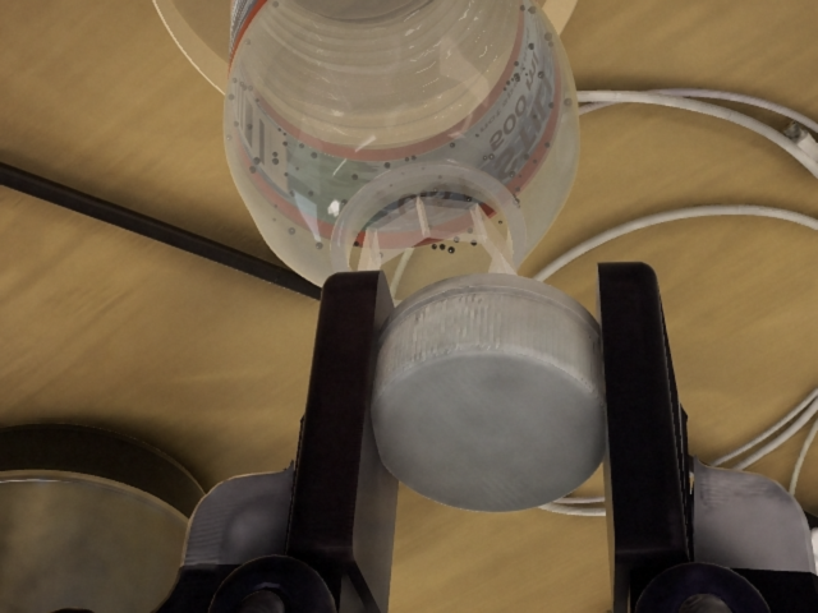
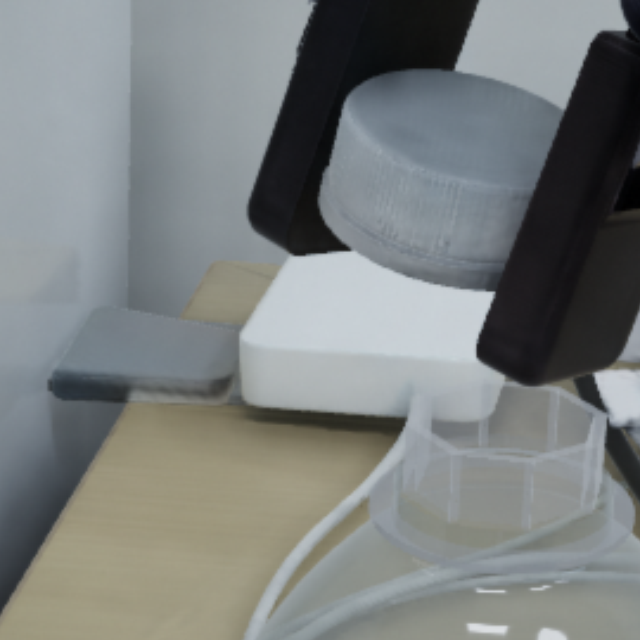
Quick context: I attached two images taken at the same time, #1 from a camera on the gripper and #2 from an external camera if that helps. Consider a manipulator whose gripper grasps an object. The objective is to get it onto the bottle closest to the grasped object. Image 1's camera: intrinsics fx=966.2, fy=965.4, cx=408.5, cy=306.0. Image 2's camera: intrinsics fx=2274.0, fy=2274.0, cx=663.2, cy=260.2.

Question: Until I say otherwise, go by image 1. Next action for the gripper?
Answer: Tilt the object's rear end 12° right and 3° to the far side, pivoting on its leading end. Shift the object 4.5 mm left and 7.5 mm to the far side. Then slide it straight on.
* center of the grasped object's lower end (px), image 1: (491, 365)
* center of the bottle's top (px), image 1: (438, 293)
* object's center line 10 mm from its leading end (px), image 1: (488, 424)
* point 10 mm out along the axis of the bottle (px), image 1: (448, 338)
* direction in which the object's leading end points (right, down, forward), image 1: [0.10, -0.63, 0.77]
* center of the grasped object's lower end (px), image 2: (450, 223)
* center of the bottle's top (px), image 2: (507, 419)
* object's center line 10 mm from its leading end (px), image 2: (468, 141)
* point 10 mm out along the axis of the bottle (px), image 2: (512, 338)
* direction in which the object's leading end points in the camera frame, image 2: [-0.24, 0.86, 0.45]
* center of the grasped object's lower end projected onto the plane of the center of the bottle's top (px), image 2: (439, 432)
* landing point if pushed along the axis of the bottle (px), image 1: (459, 246)
